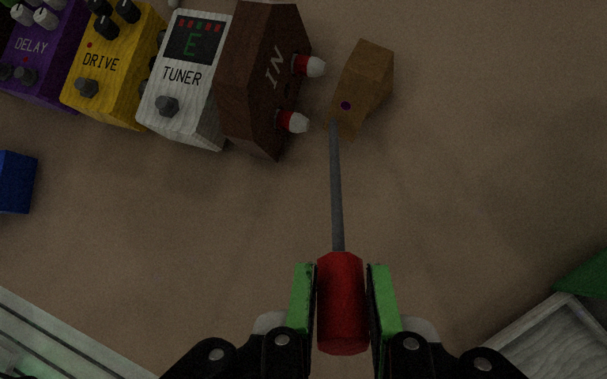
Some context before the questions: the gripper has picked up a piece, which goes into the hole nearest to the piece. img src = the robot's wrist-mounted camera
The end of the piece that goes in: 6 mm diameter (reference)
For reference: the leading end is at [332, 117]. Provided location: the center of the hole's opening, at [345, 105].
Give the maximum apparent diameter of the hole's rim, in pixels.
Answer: 11

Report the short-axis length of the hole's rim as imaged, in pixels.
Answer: 8

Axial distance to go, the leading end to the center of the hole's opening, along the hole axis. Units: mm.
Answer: 8.9 mm

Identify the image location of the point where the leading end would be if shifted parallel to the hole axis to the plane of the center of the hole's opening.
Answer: [336, 109]

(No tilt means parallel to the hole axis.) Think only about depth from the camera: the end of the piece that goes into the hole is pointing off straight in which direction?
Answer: Away from the camera

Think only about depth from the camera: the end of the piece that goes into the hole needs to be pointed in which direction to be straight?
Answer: Toward the camera

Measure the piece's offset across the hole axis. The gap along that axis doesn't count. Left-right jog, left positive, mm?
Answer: -3.8 mm

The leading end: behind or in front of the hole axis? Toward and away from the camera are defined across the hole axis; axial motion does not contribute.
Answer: behind

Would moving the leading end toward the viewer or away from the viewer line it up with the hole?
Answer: toward

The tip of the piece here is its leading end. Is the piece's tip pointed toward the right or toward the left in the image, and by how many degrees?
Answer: Toward the left, 18°

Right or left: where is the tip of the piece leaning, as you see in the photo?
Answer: left
